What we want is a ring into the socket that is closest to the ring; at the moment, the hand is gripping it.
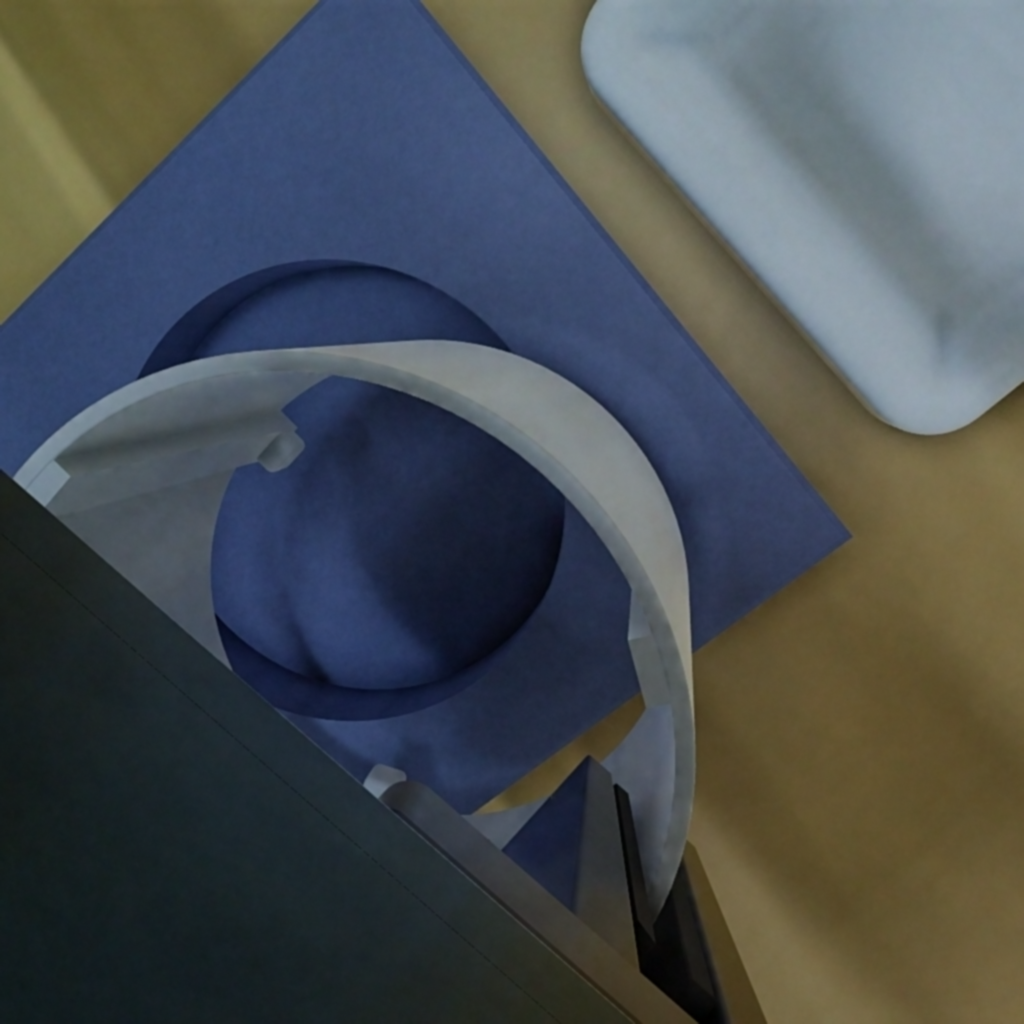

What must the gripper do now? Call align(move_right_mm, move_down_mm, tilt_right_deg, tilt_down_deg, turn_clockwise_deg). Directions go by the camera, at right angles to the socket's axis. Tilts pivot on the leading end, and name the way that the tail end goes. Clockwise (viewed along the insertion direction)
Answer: align(-22.4, -12.7, 0, 0, 0)

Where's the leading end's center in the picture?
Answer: (434, 593)

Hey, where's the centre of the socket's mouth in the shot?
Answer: (332, 499)

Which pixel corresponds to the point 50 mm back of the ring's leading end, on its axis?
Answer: (335, 704)

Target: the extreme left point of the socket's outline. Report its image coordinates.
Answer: (115, 493)

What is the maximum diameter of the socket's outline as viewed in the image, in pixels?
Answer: 469 px

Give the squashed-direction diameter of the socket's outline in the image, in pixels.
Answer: 439 px

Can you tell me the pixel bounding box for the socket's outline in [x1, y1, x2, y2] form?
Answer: [114, 260, 563, 720]

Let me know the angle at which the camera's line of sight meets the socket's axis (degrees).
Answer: 21 deg

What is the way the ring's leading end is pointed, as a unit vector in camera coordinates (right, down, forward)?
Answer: [0.16, -0.18, 0.97]

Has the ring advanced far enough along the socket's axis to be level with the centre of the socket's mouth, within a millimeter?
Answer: No

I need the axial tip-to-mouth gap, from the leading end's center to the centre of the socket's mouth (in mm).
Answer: 15 mm

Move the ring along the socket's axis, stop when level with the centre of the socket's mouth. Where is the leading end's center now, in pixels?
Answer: (454, 572)
